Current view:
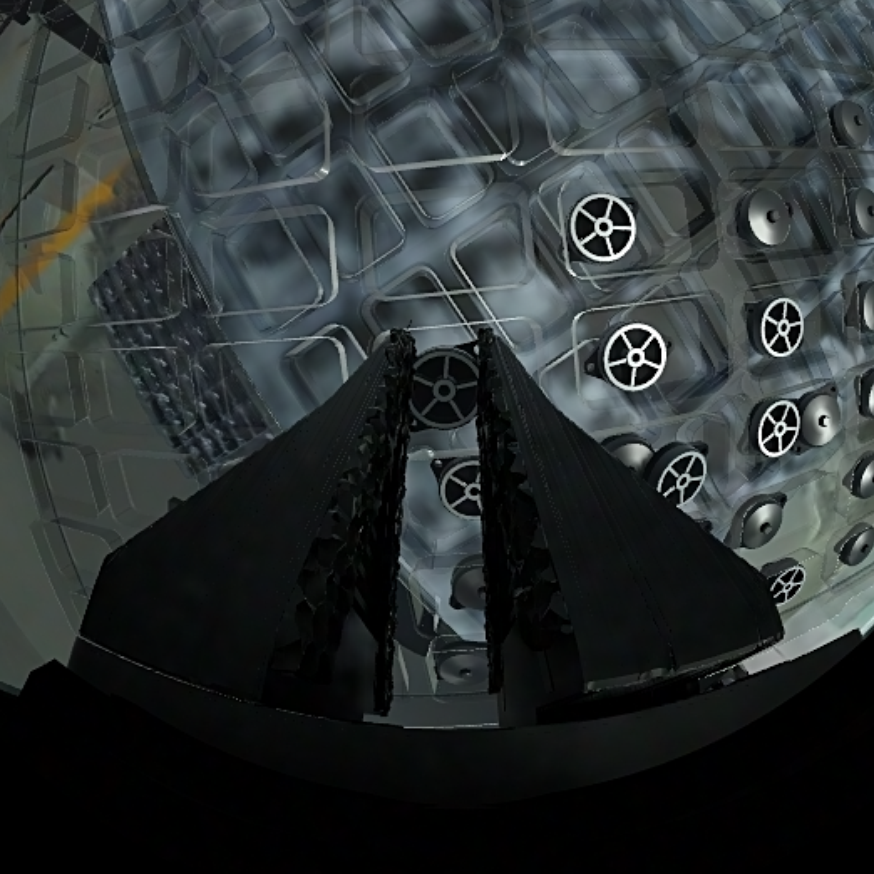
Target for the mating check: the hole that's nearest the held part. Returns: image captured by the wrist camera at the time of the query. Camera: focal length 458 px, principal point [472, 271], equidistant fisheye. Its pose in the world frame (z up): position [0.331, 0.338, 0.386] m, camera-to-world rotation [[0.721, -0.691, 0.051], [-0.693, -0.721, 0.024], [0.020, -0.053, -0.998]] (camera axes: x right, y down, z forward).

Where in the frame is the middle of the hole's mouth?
[460, 378]

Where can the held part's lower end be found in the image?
[445, 385]

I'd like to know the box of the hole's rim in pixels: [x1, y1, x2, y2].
[367, 313, 552, 437]

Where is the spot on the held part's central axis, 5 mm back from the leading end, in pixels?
[444, 389]

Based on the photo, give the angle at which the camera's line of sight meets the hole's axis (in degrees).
10

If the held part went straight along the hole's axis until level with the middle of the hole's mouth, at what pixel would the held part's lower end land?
[445, 383]

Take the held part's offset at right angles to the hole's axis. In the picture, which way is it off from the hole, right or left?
left

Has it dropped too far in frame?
Yes

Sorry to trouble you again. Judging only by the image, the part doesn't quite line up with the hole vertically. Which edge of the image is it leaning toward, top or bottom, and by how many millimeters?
Bottom, 1.2 mm

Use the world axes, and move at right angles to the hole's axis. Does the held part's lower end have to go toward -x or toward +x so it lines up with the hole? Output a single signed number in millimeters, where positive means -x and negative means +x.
-3.4

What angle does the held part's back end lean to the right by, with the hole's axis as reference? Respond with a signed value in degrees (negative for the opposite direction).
0

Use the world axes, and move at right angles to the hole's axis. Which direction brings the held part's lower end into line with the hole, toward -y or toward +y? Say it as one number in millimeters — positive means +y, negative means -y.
-1.6

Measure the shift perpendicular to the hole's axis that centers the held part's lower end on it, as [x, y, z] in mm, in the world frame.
[3.4, -1.6, 0.0]

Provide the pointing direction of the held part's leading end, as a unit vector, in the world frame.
[-0.02, -0.02, -1.00]

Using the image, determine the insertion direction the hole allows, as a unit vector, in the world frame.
[0.00, 0.00, -1.00]
